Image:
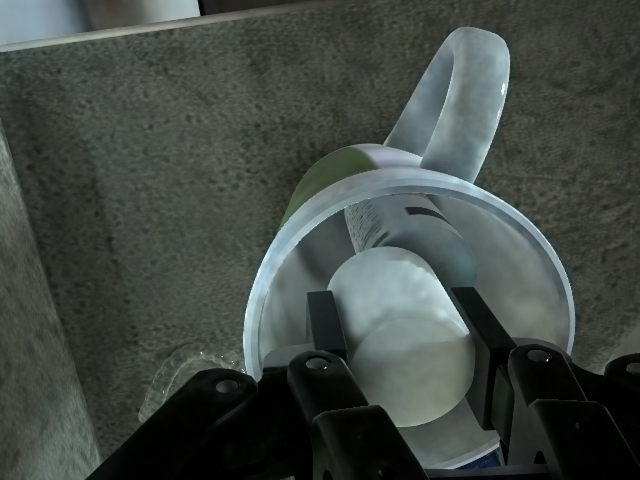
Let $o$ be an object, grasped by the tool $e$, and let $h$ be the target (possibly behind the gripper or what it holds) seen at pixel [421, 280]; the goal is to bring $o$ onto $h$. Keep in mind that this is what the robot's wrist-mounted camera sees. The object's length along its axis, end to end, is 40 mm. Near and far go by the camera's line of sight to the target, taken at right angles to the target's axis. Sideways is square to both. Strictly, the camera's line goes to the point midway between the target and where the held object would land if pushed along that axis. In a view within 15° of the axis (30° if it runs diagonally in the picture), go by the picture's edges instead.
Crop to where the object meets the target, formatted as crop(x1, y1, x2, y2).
crop(220, 120, 570, 470)
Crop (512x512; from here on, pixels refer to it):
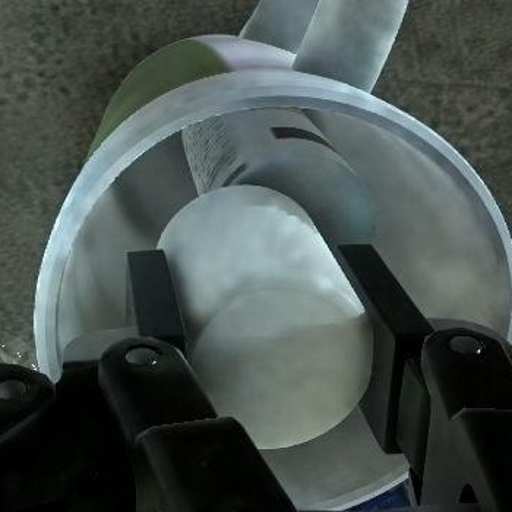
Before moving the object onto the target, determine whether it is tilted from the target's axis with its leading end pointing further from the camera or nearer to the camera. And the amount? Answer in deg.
1° nearer
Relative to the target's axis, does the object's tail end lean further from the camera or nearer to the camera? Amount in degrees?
1° further
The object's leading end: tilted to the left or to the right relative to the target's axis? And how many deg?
1° left
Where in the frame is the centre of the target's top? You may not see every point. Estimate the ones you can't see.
(295, 234)
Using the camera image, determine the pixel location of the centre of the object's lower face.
(237, 263)
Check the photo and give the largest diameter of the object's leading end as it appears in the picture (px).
170
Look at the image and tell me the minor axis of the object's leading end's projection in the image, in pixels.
149
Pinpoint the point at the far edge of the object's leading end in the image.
(266, 331)
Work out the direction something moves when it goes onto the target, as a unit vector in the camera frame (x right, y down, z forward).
[-0.04, -0.32, 0.95]
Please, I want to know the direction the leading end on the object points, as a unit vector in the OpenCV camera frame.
[-0.06, -0.33, 0.94]
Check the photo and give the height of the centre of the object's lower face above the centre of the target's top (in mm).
5
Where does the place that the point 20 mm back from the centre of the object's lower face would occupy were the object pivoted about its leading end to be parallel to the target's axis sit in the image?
(252, 307)
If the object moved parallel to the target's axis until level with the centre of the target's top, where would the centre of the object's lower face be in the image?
(234, 253)
